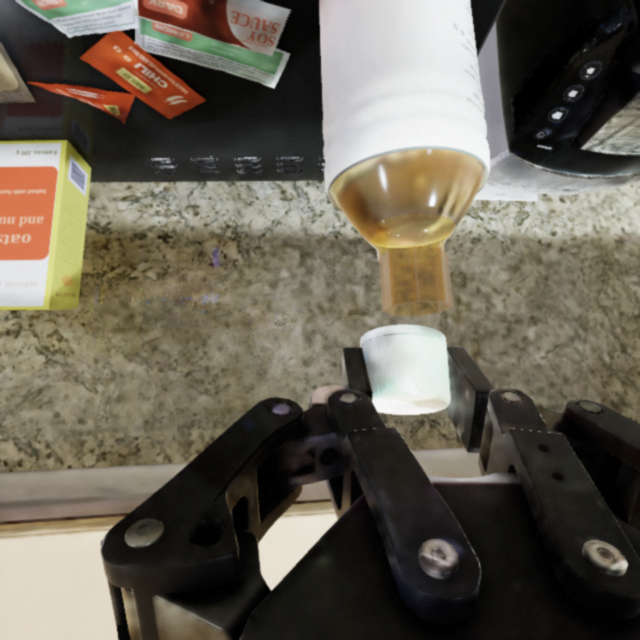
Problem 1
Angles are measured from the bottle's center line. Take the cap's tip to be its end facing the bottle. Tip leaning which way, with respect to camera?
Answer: Away from the camera.
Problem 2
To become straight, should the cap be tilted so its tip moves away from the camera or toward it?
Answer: It should be tilted so its tip moves toward the camera.
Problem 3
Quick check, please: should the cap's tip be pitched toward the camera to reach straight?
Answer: Yes
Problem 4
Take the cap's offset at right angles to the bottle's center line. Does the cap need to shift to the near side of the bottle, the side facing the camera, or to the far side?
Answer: far
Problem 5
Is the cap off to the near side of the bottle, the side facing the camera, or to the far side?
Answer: near
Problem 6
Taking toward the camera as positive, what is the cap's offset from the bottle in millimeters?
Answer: 4 mm
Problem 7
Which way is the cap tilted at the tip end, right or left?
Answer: Right
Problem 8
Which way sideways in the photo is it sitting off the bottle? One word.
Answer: left
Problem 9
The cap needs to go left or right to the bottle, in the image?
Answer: Right
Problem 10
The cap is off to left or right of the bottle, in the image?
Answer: Left
